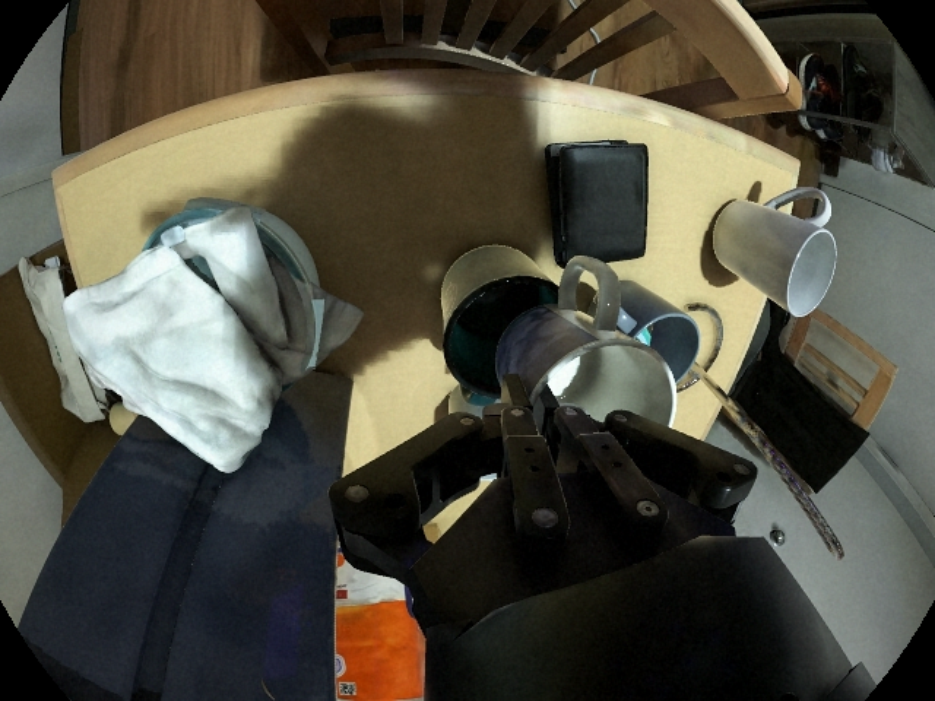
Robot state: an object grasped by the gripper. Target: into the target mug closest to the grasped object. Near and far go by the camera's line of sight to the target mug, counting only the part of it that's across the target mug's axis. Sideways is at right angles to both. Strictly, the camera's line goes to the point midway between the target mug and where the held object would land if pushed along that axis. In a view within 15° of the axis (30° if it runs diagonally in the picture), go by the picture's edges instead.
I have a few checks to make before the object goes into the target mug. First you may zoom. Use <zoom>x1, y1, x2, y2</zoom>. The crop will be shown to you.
<zoom>370, 190, 700, 520</zoom>
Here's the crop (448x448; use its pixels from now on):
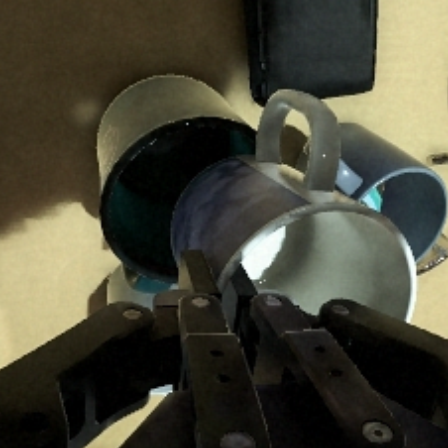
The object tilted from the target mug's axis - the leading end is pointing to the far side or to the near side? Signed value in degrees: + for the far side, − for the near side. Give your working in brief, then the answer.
Leading end at (244, 229)
50 mm back along its center line: (278, 267)
If it were straight, that would be at (280, 295)
The difference has a component of 22.1 px to the near side
At about 1.67 px/mm, that's 22.1 / 1.67 = 13.2 mm
Its rear end leans asin(13.2 / 50) = 15° that way, so its leading end points to the far side
Answer: 15
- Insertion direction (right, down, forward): [-0.12, -0.53, 0.84]
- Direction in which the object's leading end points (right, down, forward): [-0.07, -0.29, 0.96]
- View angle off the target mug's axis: 35°
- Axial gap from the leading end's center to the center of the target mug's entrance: 22.4 mm
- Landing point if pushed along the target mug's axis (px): (231, 206)
